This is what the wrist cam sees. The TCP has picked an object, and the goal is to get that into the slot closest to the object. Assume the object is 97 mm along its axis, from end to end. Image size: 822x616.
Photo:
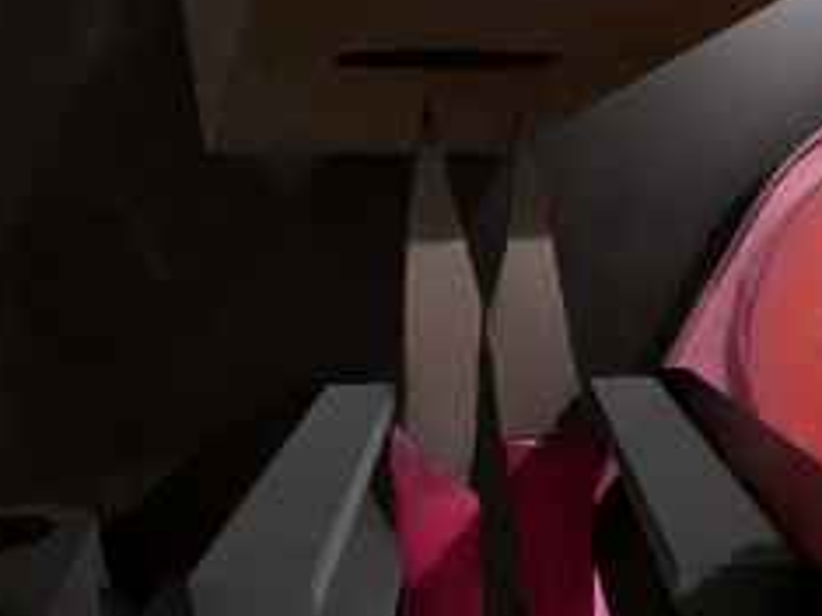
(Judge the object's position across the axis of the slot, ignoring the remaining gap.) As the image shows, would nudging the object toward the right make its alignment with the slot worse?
Yes

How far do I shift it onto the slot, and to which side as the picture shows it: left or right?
1.8 mm to the left

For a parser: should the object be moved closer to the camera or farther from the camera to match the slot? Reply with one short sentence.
It should be moved closer to the camera.

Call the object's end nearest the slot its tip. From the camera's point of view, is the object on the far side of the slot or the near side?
The far side
